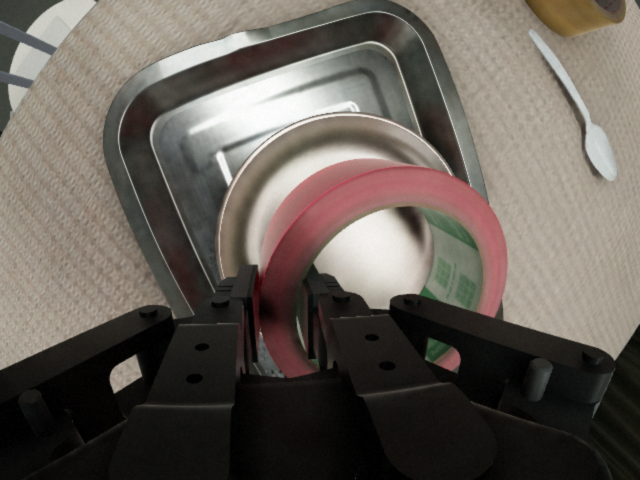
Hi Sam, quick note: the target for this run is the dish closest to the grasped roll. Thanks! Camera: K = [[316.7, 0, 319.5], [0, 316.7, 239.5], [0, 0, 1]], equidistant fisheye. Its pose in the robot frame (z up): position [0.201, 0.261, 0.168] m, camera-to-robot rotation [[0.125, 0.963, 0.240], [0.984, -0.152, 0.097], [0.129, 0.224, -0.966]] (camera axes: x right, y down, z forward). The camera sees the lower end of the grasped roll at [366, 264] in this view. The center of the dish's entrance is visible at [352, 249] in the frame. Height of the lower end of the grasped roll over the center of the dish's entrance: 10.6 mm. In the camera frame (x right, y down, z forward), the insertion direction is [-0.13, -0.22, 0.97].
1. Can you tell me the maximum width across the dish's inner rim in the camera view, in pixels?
250

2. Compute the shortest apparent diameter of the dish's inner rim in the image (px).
235

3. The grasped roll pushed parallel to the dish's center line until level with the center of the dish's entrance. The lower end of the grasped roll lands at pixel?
[360, 258]

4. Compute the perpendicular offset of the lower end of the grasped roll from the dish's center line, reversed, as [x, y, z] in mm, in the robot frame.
[-5.3, -3.8, 0.0]

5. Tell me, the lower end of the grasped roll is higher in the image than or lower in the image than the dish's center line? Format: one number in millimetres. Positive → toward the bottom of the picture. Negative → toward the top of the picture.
+4.8

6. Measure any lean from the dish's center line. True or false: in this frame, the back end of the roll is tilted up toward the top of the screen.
False

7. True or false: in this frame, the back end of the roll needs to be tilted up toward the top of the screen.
True

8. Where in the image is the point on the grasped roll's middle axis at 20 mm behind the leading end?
[379, 281]

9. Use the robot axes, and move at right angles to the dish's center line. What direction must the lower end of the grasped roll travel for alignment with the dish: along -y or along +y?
-y

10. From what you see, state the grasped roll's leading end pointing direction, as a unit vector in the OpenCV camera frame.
[-0.16, -0.30, 0.94]

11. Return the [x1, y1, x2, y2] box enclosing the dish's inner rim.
[222, 116, 464, 359]

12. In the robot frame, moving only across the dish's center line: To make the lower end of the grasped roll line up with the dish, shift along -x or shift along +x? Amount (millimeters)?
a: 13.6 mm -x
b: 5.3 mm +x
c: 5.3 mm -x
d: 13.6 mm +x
c

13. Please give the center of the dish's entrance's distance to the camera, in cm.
16.2 cm

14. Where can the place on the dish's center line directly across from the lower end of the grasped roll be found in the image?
[357, 255]

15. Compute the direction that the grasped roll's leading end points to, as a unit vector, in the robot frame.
[-0.08, -0.02, -1.00]

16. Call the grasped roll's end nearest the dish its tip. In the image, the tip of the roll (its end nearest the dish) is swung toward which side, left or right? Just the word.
left

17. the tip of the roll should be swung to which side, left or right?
right

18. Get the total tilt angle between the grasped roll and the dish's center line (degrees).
5
